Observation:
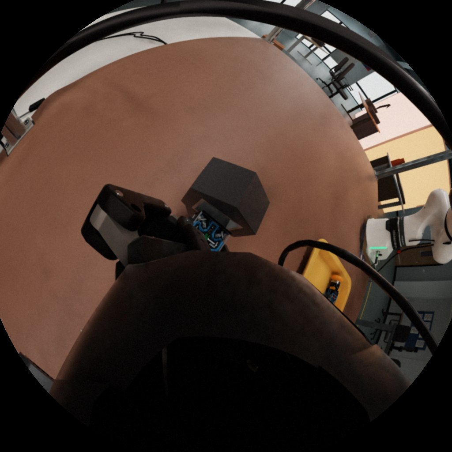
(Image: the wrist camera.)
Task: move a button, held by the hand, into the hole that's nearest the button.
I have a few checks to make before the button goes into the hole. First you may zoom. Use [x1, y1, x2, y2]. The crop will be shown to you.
[170, 170, 270, 270]
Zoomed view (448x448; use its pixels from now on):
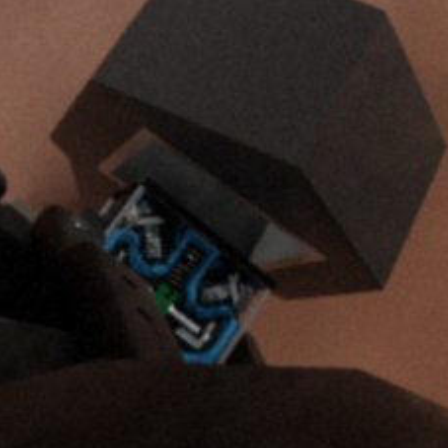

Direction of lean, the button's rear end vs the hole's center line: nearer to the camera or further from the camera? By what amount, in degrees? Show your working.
Leading end at [191, 235]
10 mm back along its center line: [166, 270]
If it were straight, that would be at [169, 272]
The difference has a component of 0.5 px further from the camera
At about 1.11 px/mm, that's 0.5 / 1.11 = 0.5 mm
Its rear end leans asin(0.5 / 10) = 3° that way, so its leading end points nearer to the camera
=> 3 degrees further

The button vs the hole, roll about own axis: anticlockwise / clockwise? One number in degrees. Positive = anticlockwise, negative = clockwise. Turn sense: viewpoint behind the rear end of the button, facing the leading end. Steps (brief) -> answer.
Across its leading end, its midline runs from [129, 184] to [250, 283]
Matched to the hole, that would run from [128, 184] to [251, 283]
So it's rolled about 1° clockwise
=> -1

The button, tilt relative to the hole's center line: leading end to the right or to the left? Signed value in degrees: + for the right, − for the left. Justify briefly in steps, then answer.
Leading end at [191, 235]
10 mm back along its center line: [166, 270]
If it were straight, that would be at [169, 272]
The difference has a component of 4.3 px to the left
At about 4.55 px/mm, that's 4.3 / 4.55 = 0.9 mm
Its rear end leans asin(0.9 / 10) = 5° that way, so its leading end points to the right
=> +5

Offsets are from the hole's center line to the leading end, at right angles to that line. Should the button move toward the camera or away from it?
toward

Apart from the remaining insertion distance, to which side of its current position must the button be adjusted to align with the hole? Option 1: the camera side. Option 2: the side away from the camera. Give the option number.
1

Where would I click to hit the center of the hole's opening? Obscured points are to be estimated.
[204, 210]

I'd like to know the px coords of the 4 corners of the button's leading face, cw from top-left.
[114, 191], [147, 175], [277, 283], [227, 283]

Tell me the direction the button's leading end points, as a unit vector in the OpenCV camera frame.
[0.54, -0.79, 0.28]

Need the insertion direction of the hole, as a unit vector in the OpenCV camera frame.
[0.45, -0.83, 0.32]

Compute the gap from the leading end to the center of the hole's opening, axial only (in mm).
5.5

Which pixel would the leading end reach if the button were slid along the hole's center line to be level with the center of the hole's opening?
[203, 214]

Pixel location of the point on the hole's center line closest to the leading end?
[192, 230]
